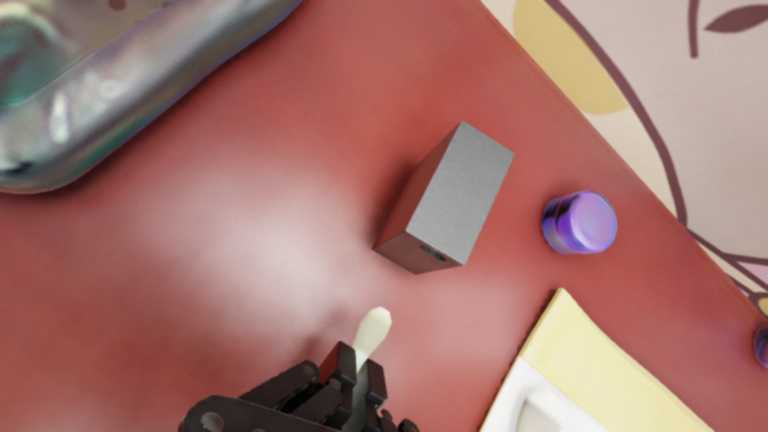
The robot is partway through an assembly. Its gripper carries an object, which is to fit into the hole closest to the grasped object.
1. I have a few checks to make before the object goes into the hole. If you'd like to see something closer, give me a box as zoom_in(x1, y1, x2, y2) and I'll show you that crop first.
zoom_in(280, 150, 500, 370)
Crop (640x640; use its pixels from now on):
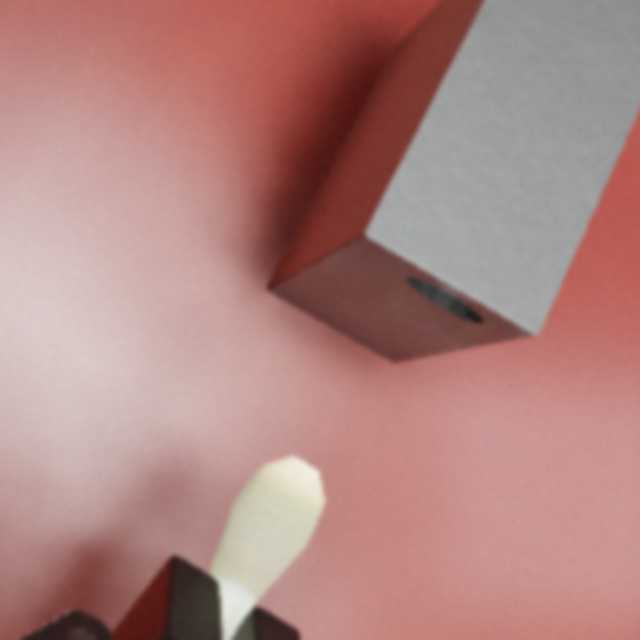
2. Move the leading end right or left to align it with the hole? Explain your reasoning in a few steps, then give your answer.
Leading end at (306, 463), hole at (444, 300)
Gap along the axis ≈ 27.0 mm
Pushed straight in, it lands at (395, 285)
Its miss has a component of 51.5 px left
Scale that way ≈ 7.45 px/mm
Offset = 51.5 / 7.45 = 6.9 mm
Answer: right
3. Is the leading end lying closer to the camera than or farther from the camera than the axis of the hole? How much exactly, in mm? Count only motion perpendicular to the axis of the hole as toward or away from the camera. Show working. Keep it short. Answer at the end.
Leading end at (306, 463), hole at (444, 300)
Gap along the axis ≈ 27.0 mm
Pushed straight in, it lands at (395, 285)
Its miss has a component of 8.2 px farther from the camera
Scale that way ≈ 1.98 px/mm
Offset = 8.2 / 1.98 = 4.1 mm
Answer: farther, 4.1 mm
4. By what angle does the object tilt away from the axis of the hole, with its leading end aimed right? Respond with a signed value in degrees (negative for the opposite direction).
5
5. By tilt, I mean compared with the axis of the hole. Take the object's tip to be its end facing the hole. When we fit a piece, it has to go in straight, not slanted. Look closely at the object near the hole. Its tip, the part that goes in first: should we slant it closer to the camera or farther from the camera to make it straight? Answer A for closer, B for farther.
B
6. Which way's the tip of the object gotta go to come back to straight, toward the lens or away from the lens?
Away
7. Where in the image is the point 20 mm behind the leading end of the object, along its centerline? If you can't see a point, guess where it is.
(224, 600)
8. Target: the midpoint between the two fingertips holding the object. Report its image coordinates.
(196, 630)
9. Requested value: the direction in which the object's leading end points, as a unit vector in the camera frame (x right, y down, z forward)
[0.52, -0.83, 0.18]
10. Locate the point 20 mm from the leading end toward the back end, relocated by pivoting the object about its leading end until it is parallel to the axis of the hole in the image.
(234, 608)
